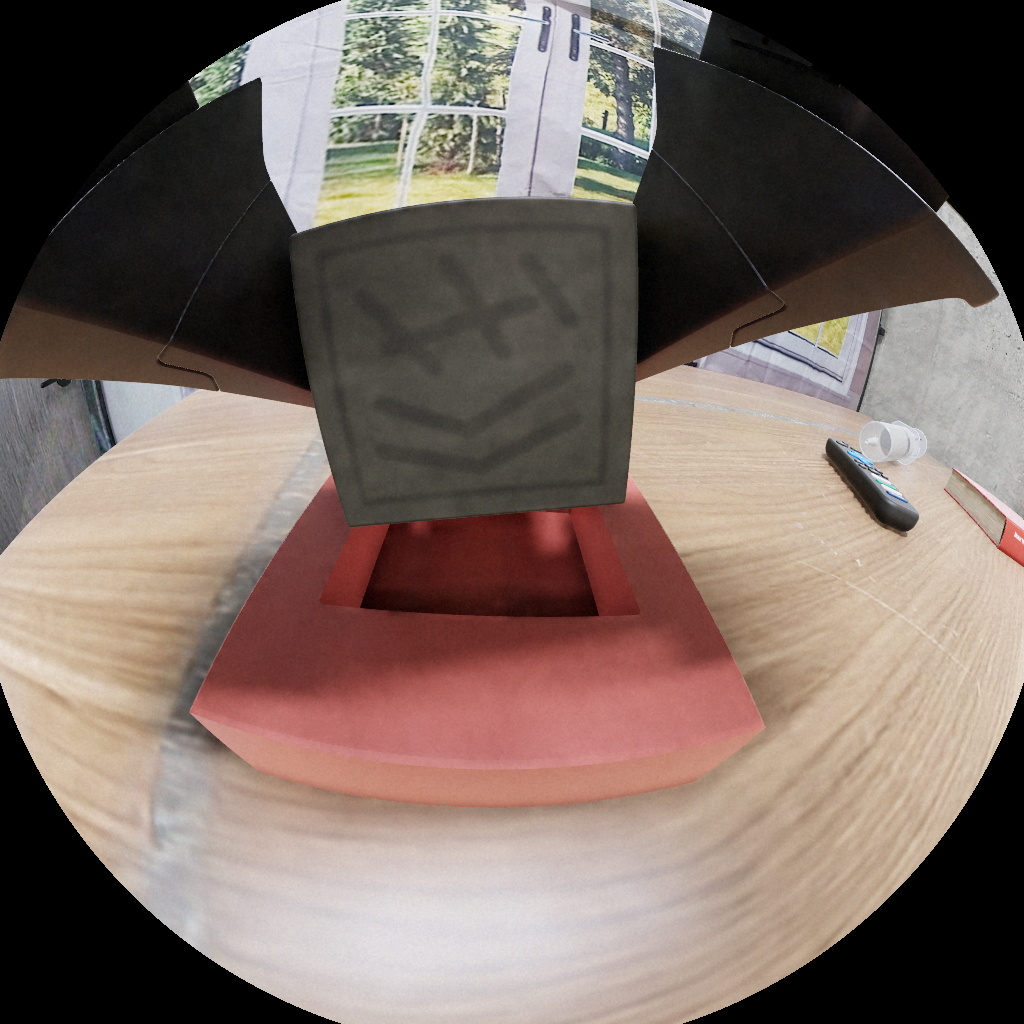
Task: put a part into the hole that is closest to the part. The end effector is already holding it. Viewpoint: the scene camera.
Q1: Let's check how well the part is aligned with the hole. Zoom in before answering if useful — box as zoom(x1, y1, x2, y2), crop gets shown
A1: zoom(170, 80, 750, 660)
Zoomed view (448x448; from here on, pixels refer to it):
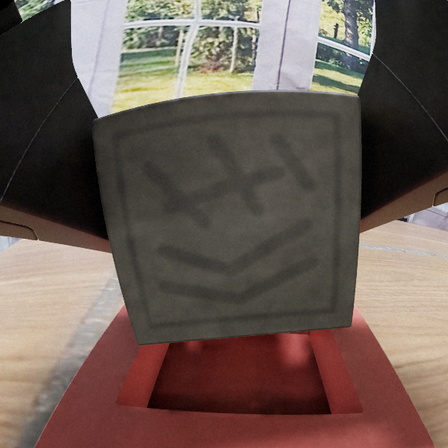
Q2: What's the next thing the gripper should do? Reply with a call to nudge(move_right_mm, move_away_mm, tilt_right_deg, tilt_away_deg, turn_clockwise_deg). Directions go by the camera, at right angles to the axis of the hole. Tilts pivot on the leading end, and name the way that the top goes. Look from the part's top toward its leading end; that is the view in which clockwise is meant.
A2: nudge(0.5, -11.3, 7, -2, 2)
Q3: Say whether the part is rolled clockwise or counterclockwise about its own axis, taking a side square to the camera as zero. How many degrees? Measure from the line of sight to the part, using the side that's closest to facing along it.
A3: 1° clockwise
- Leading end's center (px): (241, 290)
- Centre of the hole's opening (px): (241, 334)
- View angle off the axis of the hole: 56°
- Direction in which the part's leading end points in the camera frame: [0.05, 0.85, 0.53]
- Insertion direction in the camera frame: [-0.08, 0.83, 0.55]
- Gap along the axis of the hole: 9.3 mm
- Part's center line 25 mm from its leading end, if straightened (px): (246, 210)
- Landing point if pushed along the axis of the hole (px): (240, 315)
